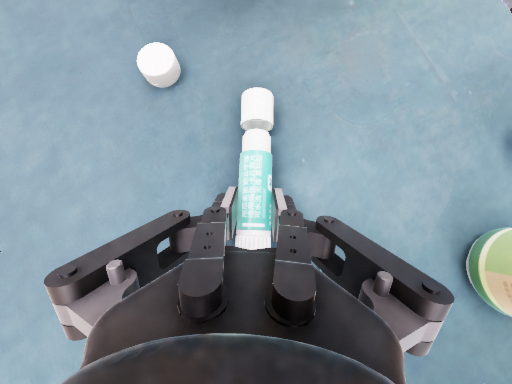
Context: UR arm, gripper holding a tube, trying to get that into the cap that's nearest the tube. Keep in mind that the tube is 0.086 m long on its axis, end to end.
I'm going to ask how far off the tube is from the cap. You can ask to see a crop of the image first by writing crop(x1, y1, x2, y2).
crop(160, 70, 340, 250)
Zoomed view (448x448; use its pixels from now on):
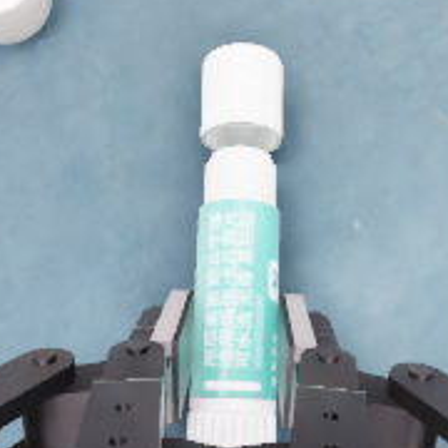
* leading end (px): [241, 160]
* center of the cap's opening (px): [241, 140]
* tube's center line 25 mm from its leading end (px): [238, 239]
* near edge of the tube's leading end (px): [241, 145]
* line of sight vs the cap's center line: 65°
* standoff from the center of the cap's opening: 7 mm
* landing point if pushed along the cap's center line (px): [241, 136]
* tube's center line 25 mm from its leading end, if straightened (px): [239, 240]
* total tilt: 2°
